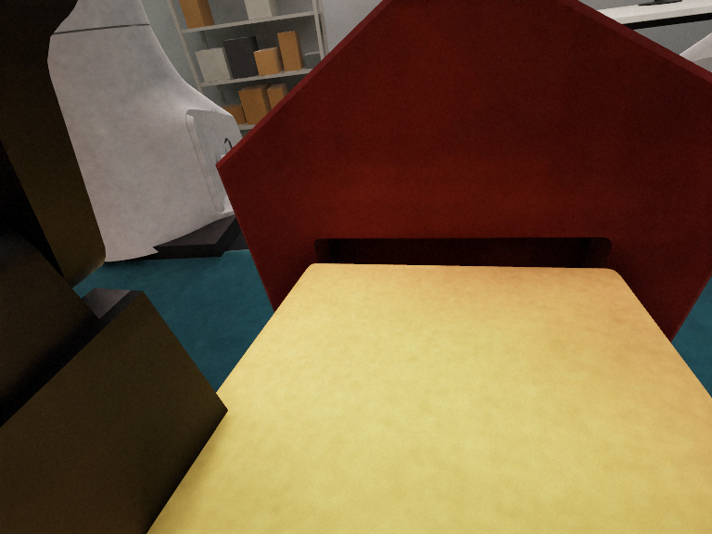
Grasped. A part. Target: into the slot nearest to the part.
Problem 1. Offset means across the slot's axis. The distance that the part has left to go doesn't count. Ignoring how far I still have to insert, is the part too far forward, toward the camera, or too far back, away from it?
It's too far back.
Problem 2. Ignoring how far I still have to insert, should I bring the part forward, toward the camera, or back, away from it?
I should bring it forward.
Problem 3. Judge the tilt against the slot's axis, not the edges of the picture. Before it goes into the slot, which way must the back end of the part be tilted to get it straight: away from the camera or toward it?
The back end must be tilted 7° away from the camera.
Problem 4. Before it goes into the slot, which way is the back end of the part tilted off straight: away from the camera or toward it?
The back end is tilted 7° toward the camera.
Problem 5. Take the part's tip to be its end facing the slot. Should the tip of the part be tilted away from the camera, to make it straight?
No
